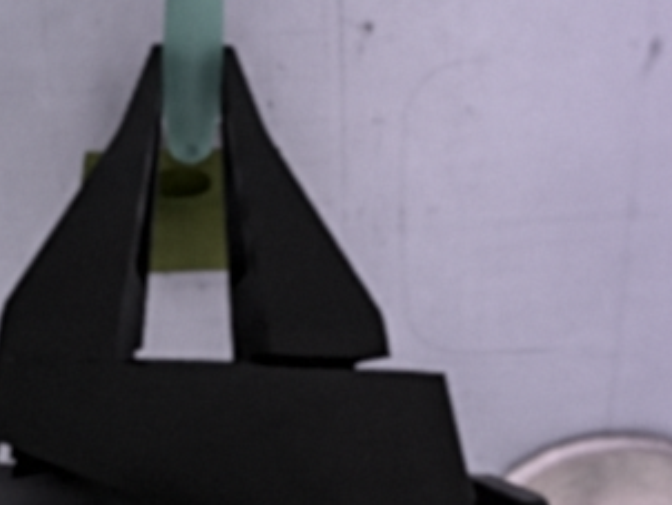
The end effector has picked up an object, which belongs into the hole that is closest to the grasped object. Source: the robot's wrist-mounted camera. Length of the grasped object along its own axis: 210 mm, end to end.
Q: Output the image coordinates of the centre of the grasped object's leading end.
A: (189, 160)
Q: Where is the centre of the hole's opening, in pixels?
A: (179, 182)
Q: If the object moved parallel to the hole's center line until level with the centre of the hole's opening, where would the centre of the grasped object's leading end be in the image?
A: (189, 172)
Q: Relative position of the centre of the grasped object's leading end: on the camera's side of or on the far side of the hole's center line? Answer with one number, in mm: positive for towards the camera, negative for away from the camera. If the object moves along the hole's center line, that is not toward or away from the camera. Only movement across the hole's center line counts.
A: -5
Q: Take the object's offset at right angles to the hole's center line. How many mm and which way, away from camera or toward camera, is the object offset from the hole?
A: 5 mm away from the camera.
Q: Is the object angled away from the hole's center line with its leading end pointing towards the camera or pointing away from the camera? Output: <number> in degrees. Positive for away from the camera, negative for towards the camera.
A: 1
